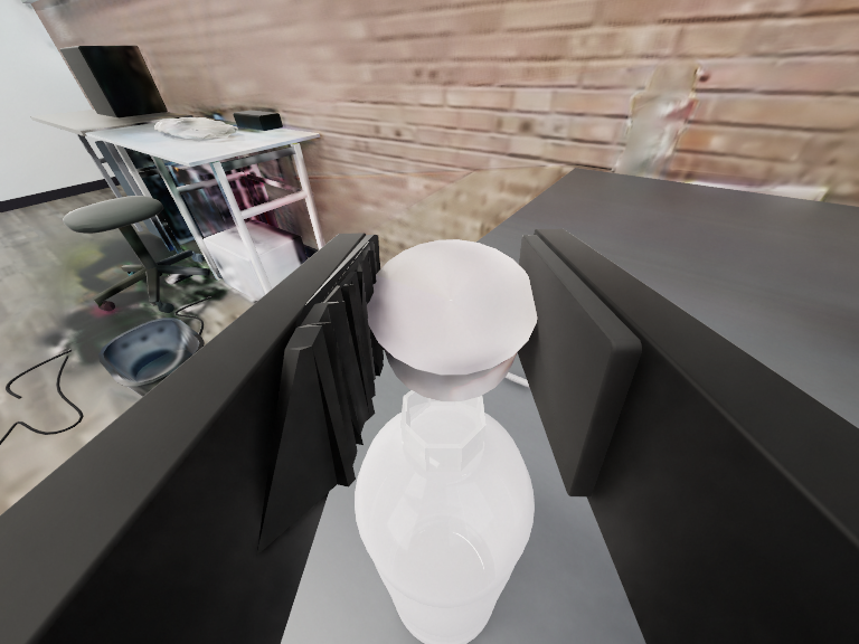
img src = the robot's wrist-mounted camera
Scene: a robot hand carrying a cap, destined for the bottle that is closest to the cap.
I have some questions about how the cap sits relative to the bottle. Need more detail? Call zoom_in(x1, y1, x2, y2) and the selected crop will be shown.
zoom_in(330, 270, 610, 550)
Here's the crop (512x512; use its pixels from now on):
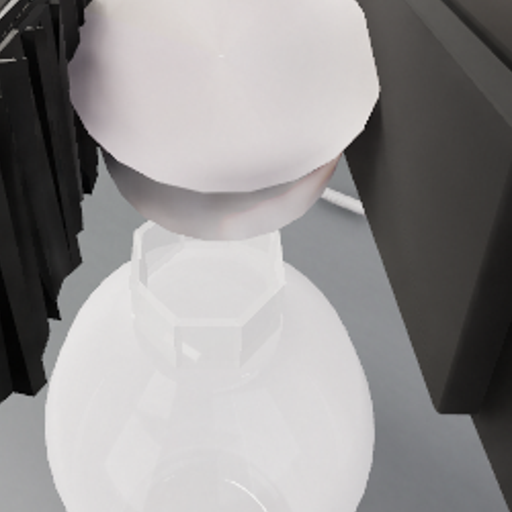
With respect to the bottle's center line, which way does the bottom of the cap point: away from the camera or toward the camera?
Away
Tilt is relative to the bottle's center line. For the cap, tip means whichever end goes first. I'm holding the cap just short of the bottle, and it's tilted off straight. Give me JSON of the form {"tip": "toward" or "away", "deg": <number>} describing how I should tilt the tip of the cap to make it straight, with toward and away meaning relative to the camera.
{"tip": "toward", "deg": 15}
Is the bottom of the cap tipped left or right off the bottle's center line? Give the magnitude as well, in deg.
0°
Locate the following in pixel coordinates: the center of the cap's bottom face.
(219, 128)
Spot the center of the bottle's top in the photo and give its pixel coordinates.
(206, 256)
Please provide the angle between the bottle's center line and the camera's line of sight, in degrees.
35°
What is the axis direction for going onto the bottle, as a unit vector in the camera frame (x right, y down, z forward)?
[0.03, 0.77, 0.64]
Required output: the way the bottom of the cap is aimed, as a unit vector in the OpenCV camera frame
[0.04, 0.57, 0.82]
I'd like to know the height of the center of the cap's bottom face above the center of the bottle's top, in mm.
28.3 mm
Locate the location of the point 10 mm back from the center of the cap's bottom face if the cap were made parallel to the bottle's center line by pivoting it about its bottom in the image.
(220, 69)
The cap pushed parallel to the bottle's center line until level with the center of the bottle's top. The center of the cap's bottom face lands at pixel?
(217, 254)
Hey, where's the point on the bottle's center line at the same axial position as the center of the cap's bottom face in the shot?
(206, 130)
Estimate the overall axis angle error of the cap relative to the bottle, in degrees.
15°
